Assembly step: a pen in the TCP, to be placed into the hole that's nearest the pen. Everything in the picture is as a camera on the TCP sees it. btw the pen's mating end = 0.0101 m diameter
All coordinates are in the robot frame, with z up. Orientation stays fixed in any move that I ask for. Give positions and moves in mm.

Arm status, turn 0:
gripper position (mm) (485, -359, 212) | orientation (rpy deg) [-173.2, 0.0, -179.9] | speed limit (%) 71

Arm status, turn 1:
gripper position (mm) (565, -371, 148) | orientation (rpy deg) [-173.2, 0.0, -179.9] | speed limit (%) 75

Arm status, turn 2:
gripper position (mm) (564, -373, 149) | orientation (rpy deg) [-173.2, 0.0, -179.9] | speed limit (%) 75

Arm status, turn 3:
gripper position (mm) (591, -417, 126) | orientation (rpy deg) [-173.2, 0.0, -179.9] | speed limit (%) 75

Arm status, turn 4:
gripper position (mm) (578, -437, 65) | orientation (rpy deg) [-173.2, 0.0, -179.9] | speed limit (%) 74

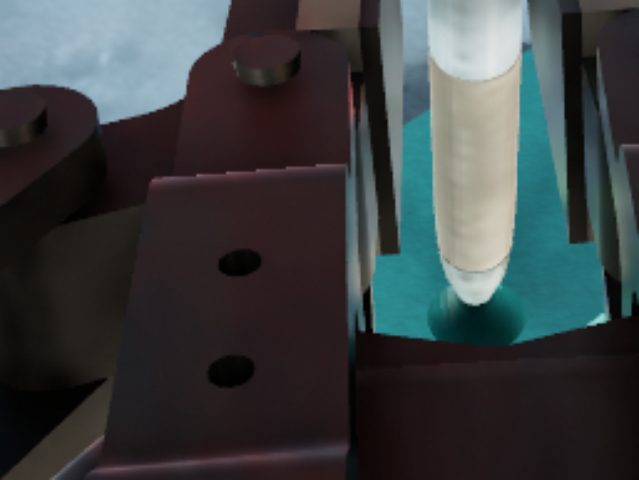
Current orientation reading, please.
[-173.2, 0.0, -179.9]

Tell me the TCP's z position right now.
65
